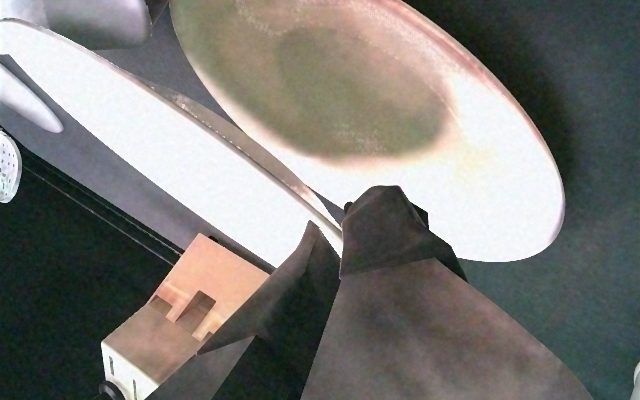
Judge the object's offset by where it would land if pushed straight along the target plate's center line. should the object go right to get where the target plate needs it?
yes

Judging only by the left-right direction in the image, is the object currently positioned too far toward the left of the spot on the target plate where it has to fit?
Yes

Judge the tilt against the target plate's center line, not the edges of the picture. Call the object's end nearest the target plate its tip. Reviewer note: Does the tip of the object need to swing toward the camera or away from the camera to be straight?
The tip needs to swing 4° away from the camera.

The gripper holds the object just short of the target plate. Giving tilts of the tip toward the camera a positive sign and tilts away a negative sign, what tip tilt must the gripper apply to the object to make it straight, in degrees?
-4°

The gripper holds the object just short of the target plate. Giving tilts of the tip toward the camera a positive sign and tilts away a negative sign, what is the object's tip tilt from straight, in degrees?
+4°
